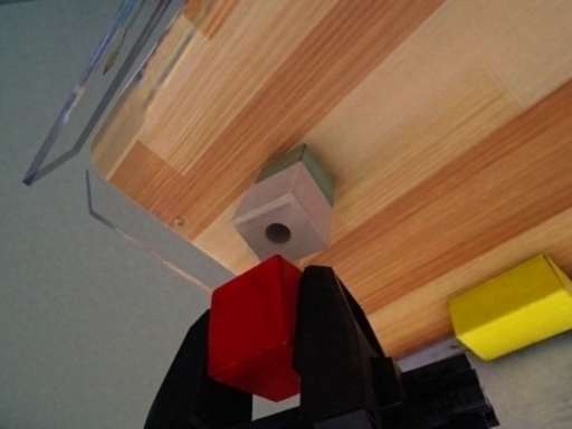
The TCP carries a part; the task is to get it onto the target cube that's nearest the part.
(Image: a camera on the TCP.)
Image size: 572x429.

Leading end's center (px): [273, 290]
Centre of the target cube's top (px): [279, 235]
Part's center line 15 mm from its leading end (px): [276, 331]
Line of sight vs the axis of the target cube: 39°
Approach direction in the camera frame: [0.16, -0.56, 0.82]
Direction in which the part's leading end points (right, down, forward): [-0.09, -0.69, 0.72]
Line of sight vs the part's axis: 56°

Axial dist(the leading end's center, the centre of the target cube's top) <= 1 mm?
No
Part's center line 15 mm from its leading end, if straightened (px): [264, 326]
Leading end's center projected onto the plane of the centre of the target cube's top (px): [287, 238]

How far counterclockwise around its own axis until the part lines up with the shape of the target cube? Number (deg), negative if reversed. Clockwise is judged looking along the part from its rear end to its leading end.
-5

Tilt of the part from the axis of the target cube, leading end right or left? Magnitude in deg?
16° left

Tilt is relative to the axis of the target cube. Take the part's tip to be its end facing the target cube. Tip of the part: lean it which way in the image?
Right

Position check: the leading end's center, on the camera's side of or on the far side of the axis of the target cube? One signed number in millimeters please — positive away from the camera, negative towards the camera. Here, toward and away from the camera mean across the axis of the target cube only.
0

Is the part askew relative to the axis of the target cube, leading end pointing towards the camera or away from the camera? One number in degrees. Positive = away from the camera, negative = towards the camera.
-7

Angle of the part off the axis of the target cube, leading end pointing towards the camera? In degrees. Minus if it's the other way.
+7

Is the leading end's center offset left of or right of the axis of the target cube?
Right

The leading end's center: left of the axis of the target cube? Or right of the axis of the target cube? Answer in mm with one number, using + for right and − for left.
+3

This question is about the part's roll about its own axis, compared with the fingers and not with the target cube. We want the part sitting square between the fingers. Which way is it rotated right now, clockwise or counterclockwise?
Right now it's rotated counterclockwise, by 6°.
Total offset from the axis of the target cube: 3 mm
